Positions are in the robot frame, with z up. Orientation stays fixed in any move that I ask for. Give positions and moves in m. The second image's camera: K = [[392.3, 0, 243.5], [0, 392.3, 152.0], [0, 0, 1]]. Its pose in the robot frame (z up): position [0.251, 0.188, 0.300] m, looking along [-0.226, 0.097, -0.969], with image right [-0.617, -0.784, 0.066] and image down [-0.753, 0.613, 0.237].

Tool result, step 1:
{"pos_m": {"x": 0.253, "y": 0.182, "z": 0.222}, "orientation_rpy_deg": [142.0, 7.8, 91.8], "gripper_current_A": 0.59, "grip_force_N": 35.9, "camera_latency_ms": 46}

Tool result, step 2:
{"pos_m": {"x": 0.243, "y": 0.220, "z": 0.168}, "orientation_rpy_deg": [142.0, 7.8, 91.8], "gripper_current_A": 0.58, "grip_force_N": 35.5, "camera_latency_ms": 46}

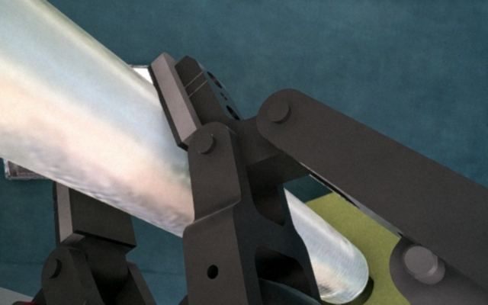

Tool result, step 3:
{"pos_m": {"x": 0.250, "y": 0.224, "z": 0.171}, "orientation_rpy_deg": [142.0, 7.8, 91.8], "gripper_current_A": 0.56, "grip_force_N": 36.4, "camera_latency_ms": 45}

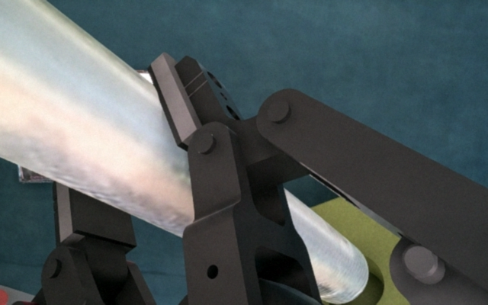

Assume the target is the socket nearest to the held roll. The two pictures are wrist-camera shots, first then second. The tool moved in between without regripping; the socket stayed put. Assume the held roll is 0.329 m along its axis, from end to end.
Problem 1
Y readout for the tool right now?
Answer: 0.224 m
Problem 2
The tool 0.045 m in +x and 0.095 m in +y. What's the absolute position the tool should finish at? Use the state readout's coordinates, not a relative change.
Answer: {"x": 0.295, "y": 0.319, "z": 0.171}
